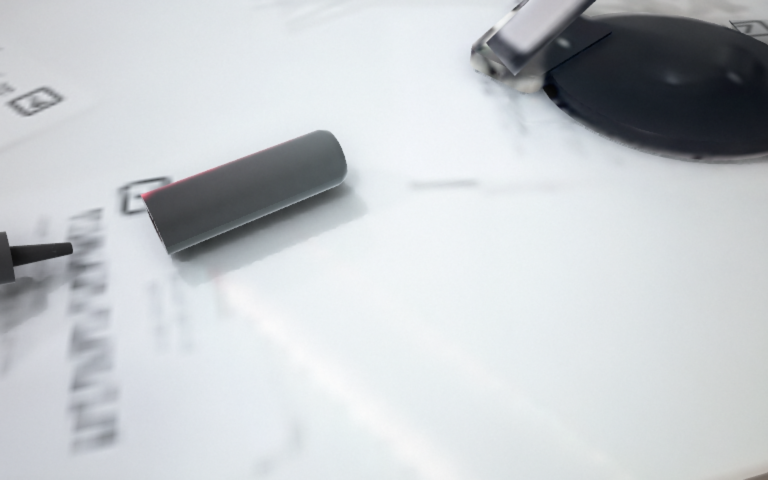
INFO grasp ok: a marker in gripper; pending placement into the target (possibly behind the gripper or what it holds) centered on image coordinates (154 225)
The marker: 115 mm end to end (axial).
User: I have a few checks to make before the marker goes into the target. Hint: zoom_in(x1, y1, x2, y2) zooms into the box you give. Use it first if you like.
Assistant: zoom_in(0, 110, 210, 320)
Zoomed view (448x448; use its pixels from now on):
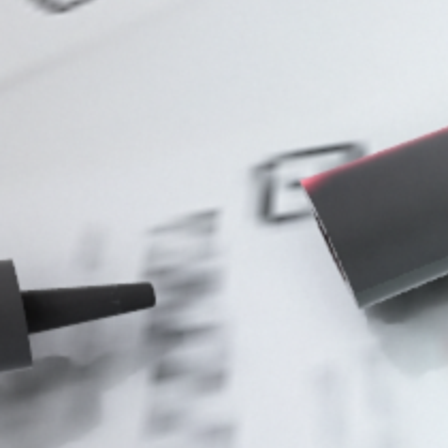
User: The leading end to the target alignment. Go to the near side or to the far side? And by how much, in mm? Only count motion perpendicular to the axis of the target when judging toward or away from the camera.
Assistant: Can't tell exactly from this view: somewhere between 19 mm to the near side and 6 mm to the far side. I'd look again from closer, or from another side.
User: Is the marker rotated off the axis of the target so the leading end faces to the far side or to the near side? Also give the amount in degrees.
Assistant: far side, 12°
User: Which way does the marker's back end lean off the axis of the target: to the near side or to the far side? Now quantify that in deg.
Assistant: near side, 12°
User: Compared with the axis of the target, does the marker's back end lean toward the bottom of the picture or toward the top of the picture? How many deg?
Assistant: up, 14°
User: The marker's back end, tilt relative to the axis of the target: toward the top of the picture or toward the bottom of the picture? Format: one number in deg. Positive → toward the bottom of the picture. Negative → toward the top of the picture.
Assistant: -14
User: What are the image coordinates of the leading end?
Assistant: (153, 294)
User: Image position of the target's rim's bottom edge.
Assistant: (347, 283)
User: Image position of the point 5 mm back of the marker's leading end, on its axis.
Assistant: (102, 301)
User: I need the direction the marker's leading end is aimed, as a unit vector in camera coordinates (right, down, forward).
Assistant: [0.80, -0.15, 0.58]
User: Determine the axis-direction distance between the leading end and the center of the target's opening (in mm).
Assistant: 18 mm
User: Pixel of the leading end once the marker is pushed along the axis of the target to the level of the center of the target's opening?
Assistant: (319, 230)
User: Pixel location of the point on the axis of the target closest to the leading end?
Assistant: (154, 314)
